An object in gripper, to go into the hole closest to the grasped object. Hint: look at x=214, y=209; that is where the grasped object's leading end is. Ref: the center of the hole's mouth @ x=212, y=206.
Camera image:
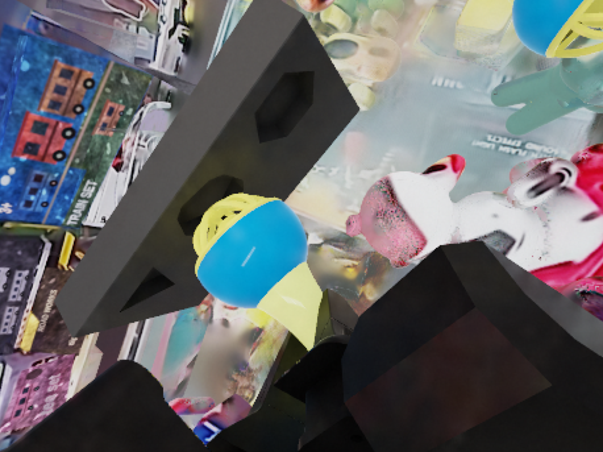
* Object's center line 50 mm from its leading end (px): x=272, y=273
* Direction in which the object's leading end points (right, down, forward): [-0.65, -0.68, 0.33]
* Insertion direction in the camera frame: [-0.64, -0.65, 0.41]
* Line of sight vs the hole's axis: 60°
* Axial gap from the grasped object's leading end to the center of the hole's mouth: 12 mm
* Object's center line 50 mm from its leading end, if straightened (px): x=271, y=272
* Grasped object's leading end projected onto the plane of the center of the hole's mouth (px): x=203, y=197
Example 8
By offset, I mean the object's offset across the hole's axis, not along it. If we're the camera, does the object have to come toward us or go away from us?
away from us
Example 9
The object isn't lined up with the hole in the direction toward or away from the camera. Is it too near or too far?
Too near
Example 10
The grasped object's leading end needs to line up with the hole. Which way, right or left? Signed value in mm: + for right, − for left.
0
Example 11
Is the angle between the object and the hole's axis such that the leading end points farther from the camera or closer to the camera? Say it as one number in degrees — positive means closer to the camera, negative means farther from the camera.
5
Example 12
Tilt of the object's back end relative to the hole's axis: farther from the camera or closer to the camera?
Farther
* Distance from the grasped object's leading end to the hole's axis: 15 mm
